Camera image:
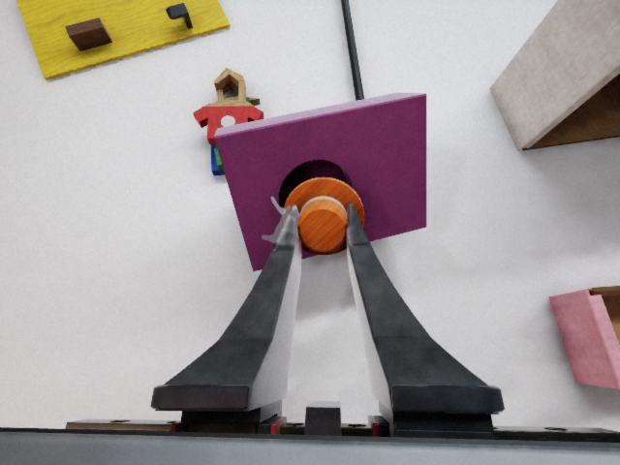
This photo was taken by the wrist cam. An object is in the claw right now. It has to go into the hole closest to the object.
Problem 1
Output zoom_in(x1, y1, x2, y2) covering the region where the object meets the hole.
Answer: zoom_in(270, 130, 440, 300)
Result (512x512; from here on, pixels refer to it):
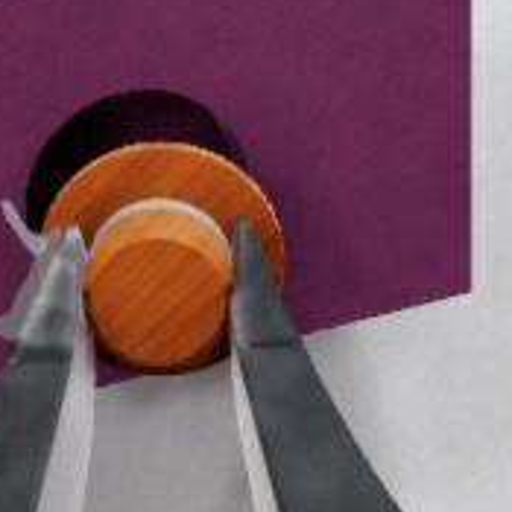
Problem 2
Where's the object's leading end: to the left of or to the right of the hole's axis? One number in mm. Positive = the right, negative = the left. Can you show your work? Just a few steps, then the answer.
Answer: Leading end at (160, 260), hole at (141, 206)
Gap along the axis ≈ 12.7 mm
Pushed straight in, it lands at (140, 232)
Its miss has a component of 0.2 px to the left
Scale that way ≈ 6.12 px/mm
Offset = 0.2 / 6.12 = 0.0 mm
So: 0.0
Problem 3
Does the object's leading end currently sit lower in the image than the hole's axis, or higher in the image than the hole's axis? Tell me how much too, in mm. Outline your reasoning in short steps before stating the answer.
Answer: Leading end at (160, 260), hole at (141, 206)
Gap along the axis ≈ 12.7 mm
Pushed straight in, it lands at (140, 232)
Its miss has a component of 25.9 px toward the bottom of the picture
Scale that way ≈ 5.92 px/mm
Offset = 25.9 / 5.92 = 4.4 mm
So: 4.4 mm lower
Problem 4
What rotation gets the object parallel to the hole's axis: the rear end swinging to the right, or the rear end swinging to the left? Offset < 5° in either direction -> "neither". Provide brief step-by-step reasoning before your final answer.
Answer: Leading end at (160, 260)
10 mm back along its center line: (159, 285)
If it were straight, that would be at (178, 286)
The difference has a component of 18.9 px to the left
At about 6.98 px/mm, that's 18.9 / 6.98 = 2.7 mm
Its rear end leans asin(2.7 / 10) = 16° that way, so its leading end points to the right
So: Right
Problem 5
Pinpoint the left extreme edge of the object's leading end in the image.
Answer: (40, 258)
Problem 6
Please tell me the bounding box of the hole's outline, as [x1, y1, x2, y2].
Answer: [25, 89, 251, 311]
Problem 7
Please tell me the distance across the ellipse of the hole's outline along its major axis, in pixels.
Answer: 232
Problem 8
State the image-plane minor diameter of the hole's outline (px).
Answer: 213
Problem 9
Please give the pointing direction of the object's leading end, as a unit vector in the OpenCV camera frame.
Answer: [0.06, -0.40, 0.92]
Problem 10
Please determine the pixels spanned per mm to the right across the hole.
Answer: 6.2
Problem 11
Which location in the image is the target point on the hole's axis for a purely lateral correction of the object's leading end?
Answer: (161, 232)
